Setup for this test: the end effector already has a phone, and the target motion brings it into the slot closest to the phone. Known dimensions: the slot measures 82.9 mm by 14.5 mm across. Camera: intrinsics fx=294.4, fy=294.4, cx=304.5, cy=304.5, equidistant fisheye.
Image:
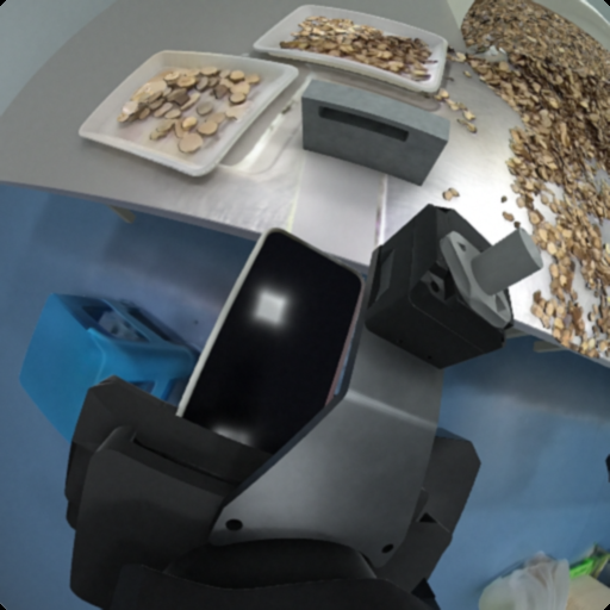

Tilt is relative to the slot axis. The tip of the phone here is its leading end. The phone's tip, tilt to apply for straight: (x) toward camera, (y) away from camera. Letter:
x

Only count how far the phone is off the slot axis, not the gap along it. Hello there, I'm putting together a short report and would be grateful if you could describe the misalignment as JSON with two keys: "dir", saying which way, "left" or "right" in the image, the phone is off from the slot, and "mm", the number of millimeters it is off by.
{"dir": "right", "mm": 2.4}

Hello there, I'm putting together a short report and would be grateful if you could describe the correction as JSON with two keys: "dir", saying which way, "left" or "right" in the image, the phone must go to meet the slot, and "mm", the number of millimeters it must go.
{"dir": "left", "mm": 2.4}

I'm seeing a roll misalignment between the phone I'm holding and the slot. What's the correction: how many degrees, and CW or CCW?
19° CCW

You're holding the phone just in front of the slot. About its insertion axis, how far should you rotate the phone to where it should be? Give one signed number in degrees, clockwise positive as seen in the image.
-19°
